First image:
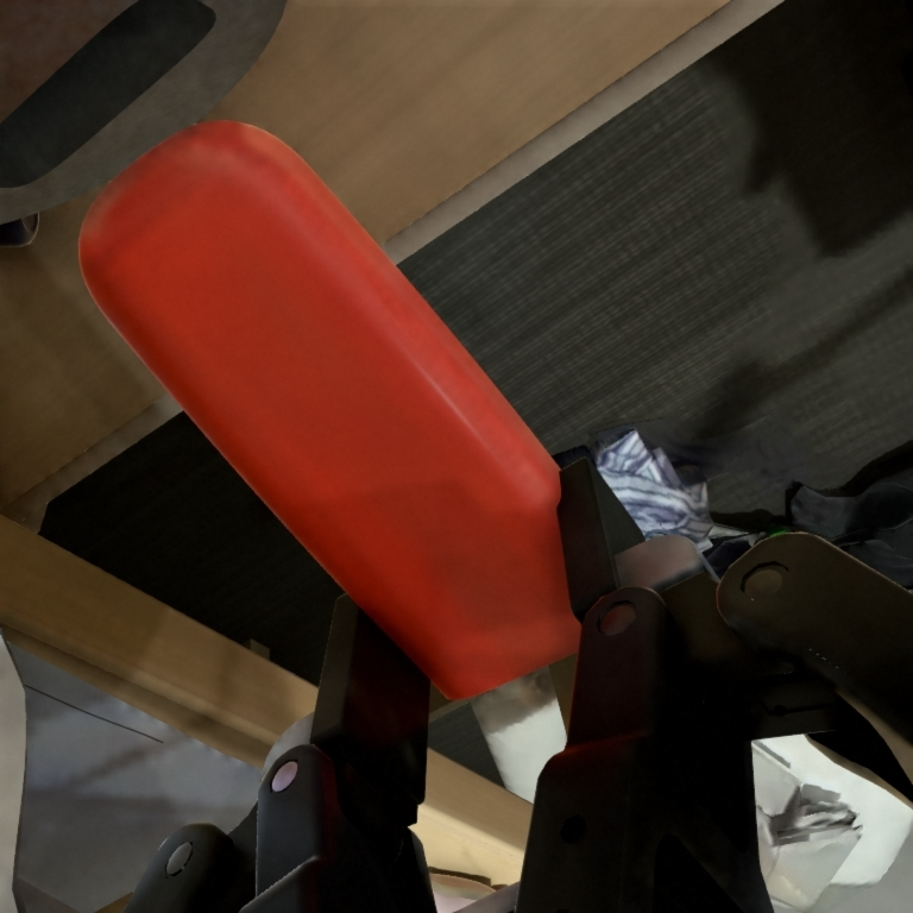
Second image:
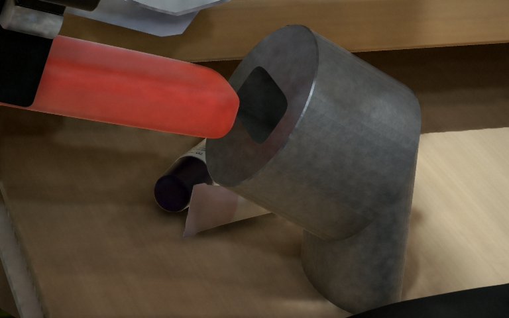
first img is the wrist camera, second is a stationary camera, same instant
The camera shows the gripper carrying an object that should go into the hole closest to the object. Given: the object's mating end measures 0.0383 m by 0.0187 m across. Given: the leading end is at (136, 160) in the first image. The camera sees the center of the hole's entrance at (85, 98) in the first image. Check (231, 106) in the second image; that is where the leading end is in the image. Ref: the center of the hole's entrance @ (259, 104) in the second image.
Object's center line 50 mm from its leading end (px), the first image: (359, 421)
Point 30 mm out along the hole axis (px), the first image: (221, 295)
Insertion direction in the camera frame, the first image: [-0.55, -0.82, -0.15]
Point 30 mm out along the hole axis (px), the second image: (192, 66)
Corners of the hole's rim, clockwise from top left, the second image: (259, 59), (291, 104), (259, 150), (228, 103)
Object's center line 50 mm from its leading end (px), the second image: (98, 81)
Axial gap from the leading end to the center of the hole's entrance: 7.7 mm
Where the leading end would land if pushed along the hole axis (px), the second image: (248, 115)
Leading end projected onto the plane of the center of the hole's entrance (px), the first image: (102, 111)

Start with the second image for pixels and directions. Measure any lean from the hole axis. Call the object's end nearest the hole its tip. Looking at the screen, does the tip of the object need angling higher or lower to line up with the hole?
Lower

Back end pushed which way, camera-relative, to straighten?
Toward the camera.

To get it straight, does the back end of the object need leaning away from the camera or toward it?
Toward the camera

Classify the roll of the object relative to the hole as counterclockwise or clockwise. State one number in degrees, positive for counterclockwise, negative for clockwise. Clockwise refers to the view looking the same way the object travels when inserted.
+2

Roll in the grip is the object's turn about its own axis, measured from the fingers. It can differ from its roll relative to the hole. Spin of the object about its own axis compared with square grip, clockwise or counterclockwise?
Counterclockwise

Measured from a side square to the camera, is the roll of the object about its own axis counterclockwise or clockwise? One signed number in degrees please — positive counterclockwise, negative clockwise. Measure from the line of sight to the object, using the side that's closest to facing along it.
-18

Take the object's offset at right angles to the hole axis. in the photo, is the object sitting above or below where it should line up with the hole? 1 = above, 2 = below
2

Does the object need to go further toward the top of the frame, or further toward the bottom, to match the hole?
Further toward the top
